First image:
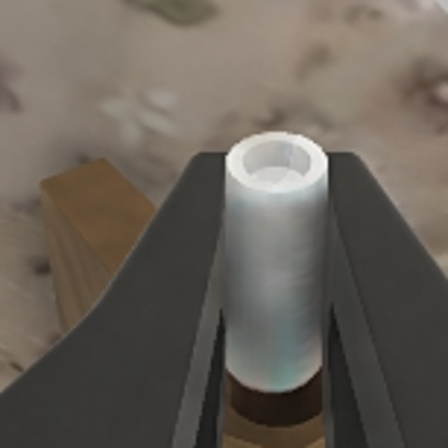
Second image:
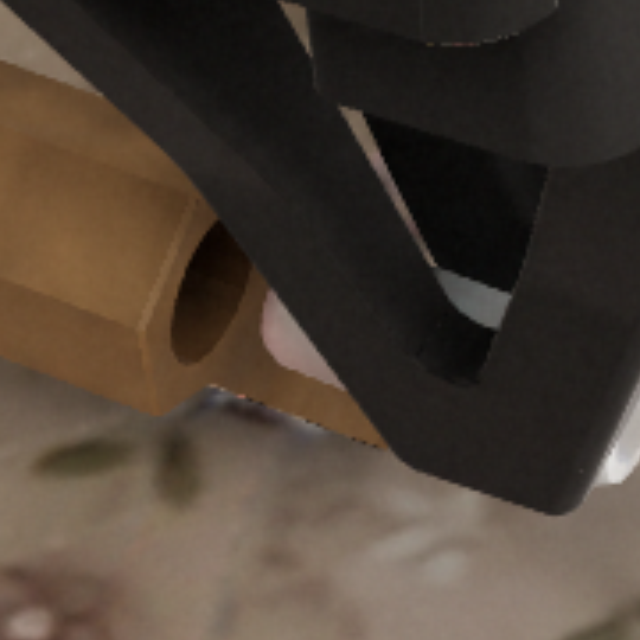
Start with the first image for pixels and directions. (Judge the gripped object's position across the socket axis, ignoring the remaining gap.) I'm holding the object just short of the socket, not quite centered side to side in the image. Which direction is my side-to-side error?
Leftward.
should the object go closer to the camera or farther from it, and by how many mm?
farther from the camera, 2.0 mm
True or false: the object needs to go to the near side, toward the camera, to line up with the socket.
False
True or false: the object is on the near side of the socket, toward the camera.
True
